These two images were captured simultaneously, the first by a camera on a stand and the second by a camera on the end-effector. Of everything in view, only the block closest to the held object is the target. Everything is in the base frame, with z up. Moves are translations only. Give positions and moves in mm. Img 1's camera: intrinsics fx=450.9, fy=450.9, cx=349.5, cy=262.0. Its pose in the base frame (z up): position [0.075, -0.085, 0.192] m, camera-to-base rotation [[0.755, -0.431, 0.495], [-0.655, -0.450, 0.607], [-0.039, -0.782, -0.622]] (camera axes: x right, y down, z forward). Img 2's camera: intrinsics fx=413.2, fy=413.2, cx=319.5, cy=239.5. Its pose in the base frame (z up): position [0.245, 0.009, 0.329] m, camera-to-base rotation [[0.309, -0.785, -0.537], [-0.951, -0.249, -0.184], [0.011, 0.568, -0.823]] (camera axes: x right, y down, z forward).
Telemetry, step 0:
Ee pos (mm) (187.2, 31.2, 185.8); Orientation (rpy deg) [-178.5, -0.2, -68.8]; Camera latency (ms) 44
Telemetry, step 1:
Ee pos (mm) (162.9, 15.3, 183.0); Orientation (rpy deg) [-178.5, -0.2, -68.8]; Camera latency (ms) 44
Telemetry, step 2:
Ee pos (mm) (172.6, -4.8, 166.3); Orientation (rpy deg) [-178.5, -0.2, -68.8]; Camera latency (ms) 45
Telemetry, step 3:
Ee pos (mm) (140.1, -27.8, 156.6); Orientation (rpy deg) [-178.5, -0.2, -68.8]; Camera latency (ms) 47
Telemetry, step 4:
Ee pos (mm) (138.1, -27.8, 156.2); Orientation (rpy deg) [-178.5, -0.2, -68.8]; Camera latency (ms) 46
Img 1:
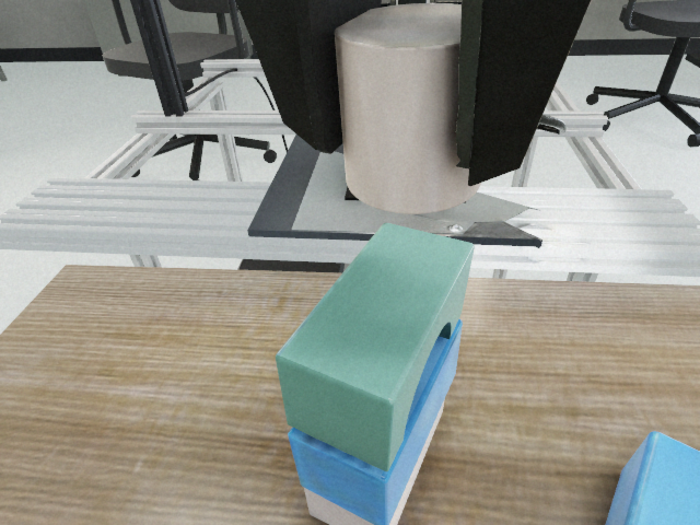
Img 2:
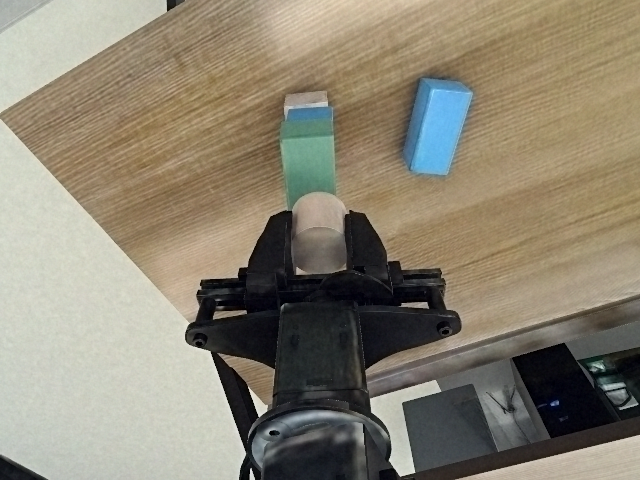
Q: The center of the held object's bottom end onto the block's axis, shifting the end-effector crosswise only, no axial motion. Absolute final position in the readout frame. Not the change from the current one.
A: (135.1, -23.8, 156.2)

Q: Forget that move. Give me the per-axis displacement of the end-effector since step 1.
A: (-24.8, -43.1, -26.8)

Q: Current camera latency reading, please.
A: 46 ms
